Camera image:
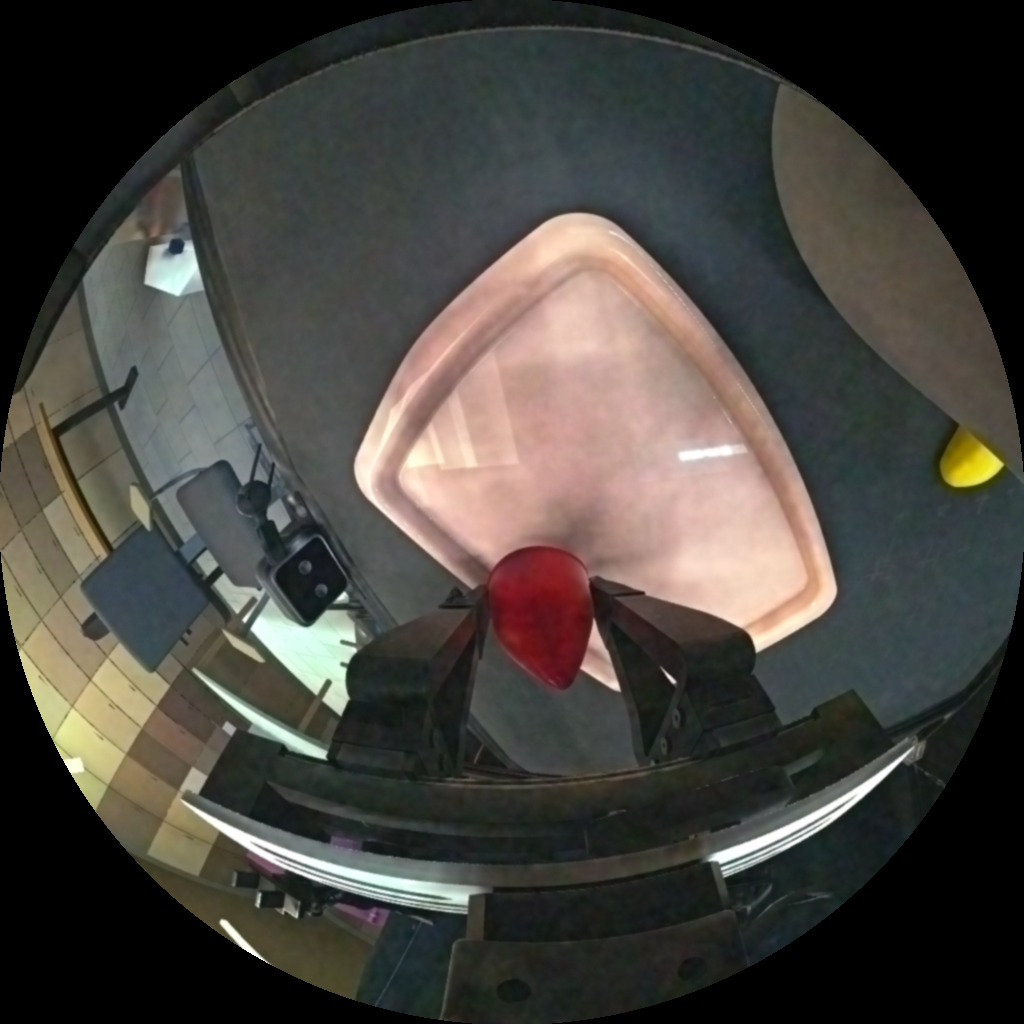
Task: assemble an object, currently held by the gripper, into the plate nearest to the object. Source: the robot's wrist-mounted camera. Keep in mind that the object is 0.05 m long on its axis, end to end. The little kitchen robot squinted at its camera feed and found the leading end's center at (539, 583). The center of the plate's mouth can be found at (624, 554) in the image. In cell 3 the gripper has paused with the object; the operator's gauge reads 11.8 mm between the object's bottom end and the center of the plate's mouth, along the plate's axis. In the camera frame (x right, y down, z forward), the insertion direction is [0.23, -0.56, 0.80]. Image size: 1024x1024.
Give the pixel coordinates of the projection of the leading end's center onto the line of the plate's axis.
(625, 573)
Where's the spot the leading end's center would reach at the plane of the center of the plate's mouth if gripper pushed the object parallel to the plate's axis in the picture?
(544, 564)
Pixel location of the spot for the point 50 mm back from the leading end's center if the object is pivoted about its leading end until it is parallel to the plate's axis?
(512, 690)
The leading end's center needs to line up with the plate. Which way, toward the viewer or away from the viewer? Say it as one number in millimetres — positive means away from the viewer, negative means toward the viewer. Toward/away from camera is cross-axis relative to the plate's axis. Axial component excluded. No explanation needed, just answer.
-10.3
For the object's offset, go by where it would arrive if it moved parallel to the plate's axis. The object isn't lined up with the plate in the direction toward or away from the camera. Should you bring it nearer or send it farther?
Nearer
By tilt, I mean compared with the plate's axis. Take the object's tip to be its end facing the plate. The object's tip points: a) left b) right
a
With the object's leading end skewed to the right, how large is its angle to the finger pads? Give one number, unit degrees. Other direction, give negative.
-1
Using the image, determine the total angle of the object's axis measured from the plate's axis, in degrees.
14 degrees
